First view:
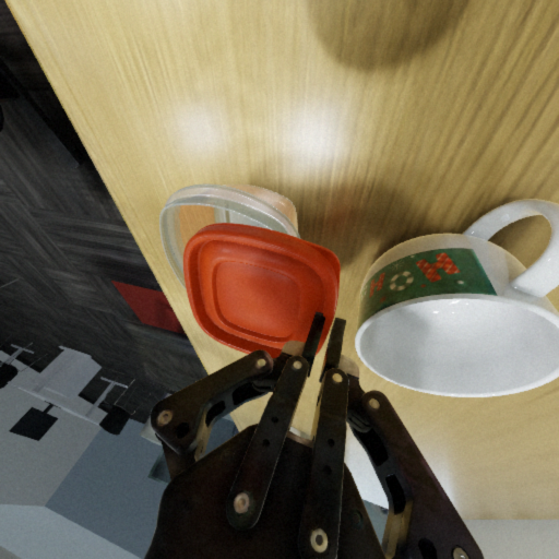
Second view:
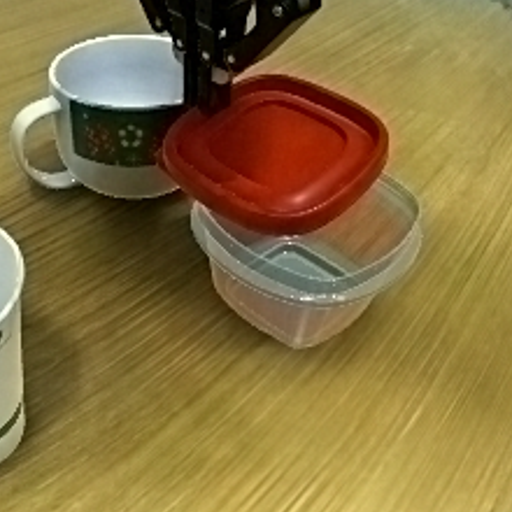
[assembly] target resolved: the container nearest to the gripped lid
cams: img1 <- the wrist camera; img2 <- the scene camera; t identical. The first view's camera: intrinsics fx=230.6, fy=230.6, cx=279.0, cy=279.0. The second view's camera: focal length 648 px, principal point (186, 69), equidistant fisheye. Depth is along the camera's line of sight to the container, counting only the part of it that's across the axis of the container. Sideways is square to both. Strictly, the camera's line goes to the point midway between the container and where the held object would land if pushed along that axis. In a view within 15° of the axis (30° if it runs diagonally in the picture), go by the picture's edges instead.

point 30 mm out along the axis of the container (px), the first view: (206, 298)
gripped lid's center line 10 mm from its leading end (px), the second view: (273, 139)

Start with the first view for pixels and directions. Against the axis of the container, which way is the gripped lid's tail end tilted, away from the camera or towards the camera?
towards

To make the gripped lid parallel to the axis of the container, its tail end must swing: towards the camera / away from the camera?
away
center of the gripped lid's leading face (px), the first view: (261, 296)
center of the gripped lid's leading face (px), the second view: (273, 153)
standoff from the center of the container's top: 12.0 mm
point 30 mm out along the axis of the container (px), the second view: (321, 155)
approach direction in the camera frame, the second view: [-0.04, 0.90, 0.44]
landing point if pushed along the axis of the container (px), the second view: (270, 170)
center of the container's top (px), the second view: (313, 200)
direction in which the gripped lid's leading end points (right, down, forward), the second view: [0.07, 0.84, 0.55]

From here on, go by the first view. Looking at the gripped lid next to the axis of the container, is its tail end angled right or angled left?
left

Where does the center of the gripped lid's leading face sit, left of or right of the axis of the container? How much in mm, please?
33.8 mm right

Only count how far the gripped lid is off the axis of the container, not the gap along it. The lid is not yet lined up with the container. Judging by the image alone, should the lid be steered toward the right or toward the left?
Toward the left
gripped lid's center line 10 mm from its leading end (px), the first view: (256, 305)
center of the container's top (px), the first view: (225, 271)
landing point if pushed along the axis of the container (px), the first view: (266, 286)

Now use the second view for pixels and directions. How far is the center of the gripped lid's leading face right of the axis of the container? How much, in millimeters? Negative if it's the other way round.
-26.2

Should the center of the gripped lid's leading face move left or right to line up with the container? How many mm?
26.2 mm right

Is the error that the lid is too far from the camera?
Yes

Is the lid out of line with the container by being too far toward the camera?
No
